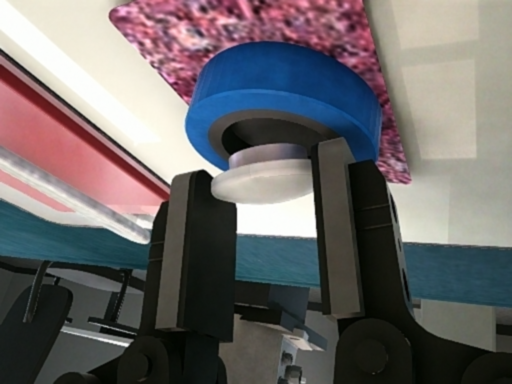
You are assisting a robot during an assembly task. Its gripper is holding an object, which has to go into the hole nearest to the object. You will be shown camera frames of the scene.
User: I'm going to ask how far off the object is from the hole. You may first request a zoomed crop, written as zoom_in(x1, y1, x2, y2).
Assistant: zoom_in(140, 50, 380, 290)
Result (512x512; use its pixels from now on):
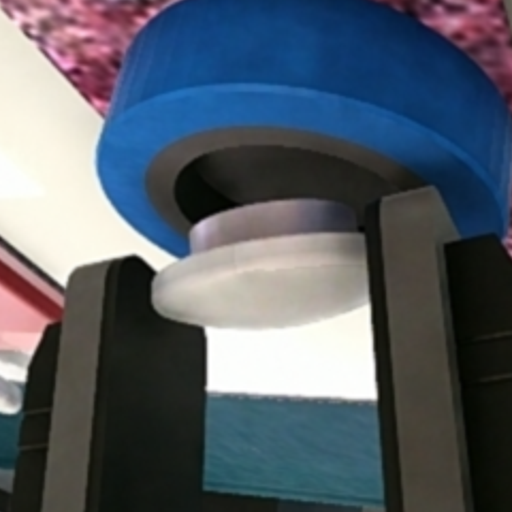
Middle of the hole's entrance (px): (295, 215)
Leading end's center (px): (272, 226)
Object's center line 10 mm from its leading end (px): (283, 311)
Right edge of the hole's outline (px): (418, 240)
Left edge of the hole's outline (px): (173, 190)
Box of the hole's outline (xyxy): [174, 144, 420, 271]
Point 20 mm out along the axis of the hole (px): (264, 368)
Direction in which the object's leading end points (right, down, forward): [-0.12, -0.97, 0.20]
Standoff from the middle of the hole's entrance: 4.6 mm
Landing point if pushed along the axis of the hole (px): (279, 192)
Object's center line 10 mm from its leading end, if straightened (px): (255, 304)
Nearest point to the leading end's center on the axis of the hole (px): (288, 248)
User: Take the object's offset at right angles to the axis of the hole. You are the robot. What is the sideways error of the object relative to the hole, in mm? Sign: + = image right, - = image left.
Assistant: -2.4 mm
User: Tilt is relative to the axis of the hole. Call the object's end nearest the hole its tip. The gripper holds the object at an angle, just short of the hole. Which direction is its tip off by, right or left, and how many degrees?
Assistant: Left, 19 degrees
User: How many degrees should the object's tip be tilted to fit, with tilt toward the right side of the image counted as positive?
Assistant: 19°
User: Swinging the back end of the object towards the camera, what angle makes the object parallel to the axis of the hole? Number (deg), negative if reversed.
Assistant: 11
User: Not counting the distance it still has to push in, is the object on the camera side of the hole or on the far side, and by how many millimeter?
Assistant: On the camera side, 4.9 mm.
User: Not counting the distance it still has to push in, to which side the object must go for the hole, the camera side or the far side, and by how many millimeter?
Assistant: To the far side, 4.9 mm.
